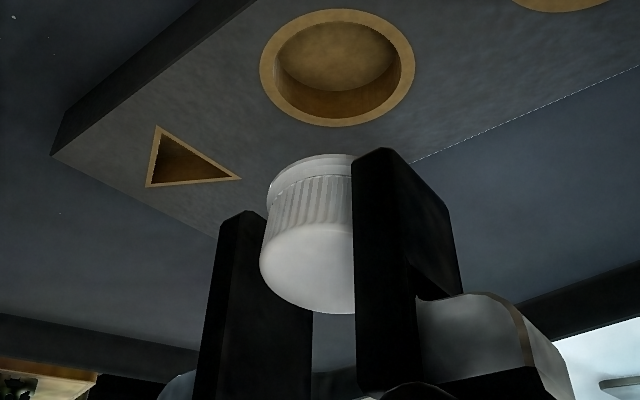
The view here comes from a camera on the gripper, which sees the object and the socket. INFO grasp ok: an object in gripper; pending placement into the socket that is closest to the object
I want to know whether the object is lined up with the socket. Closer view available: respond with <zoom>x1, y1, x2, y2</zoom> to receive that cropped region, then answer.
<zoom>170, 0, 560, 390</zoom>
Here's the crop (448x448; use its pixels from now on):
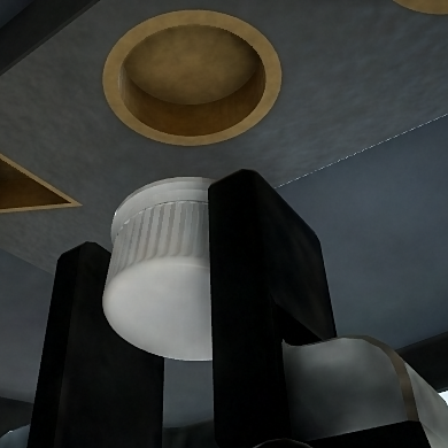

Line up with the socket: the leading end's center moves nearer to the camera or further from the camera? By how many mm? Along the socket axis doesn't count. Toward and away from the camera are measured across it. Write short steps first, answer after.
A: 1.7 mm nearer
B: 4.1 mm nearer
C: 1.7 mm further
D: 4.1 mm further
Leading end at [194, 236], socket at [191, 86]
Gap along the axis ≈ 37.1 mm
Pushed straight in, it lands at [190, 80]
Its miss has a component of 6.2 px nearer to the camera
Scale that way ≈ 3.75 px/mm
Offset = 6.2 / 3.75 = 1.7 mm
=> C

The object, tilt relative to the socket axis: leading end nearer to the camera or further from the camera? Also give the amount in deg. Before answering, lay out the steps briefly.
If it were straight, the object would be seen about 58° from end-on
It's seen about 48° from end-on
Its tail end leans 58 - 48 = 10° nearer to the camera, so its leading end points further from the camera
=> 10° further

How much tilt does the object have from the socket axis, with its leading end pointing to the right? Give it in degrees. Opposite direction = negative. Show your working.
Leading end at [194, 236]
10 mm back along its center line: [189, 284]
If it were straight, that would be at [195, 290]
The difference has a component of 5.4 px to the left
At about 6.45 px/mm, that's 5.4 / 6.45 = 0.8 mm
Its tail end leans asin(0.8 / 10) = 5° that way, so its leading end points to the right
=> +5
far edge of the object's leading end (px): [194, 286]
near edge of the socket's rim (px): [190, 24]
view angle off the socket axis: 43°
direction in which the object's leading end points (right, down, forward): [0.09, -0.73, 0.68]
